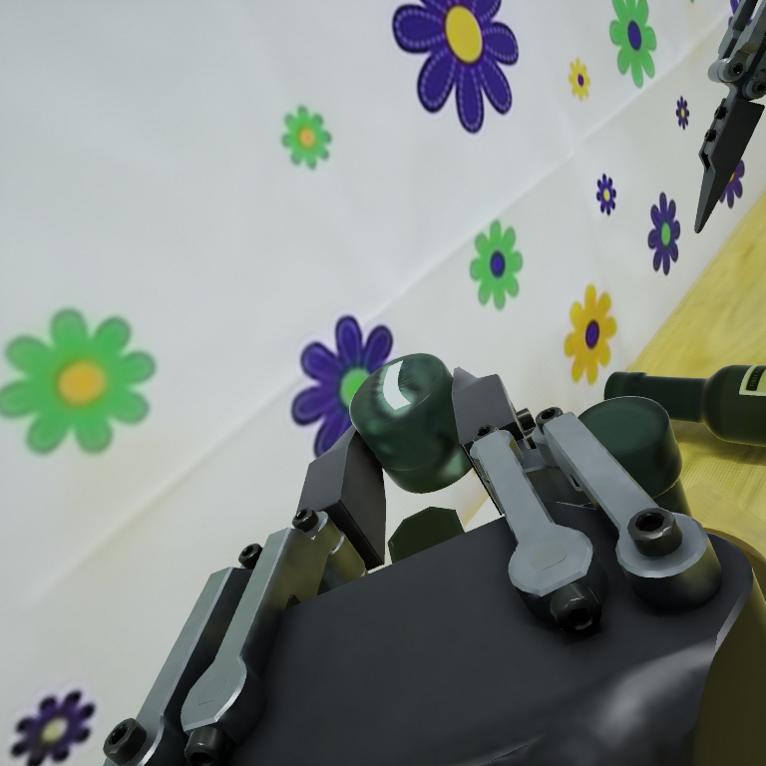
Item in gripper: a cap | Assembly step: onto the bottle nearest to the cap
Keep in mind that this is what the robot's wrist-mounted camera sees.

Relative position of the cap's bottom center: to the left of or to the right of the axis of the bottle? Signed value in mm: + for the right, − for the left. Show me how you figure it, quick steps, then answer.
Bottom at (438, 454), bottle at (424, 536)
Gap along the axis ≈ 23.4 mm
Pushed straight on, it lands at (467, 510)
Its miss has a component of 50.6 px to the right
Scale that way ≈ 3.16 px/mm
Offset = 50.6 / 3.16 = 16.0 mm
So: 16.0
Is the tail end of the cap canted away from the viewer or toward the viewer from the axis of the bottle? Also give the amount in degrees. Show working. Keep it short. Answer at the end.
Bottom at (438, 454)
20 mm back along its center line: (408, 408)
If it were straight, that would be at (411, 402)
The difference has a component of 2.8 px toward the viewer
At about 1.65 px/mm, that's 2.8 / 1.65 = 1.7 mm
Its tail end leans asin(1.7 / 20) = 5° that way, so its bottom points away from the viewer
So: toward, 5°
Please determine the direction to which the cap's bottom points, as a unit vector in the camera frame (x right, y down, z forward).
[0.48, 0.72, 0.50]
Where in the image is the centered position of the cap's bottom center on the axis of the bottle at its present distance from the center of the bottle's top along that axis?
(392, 481)
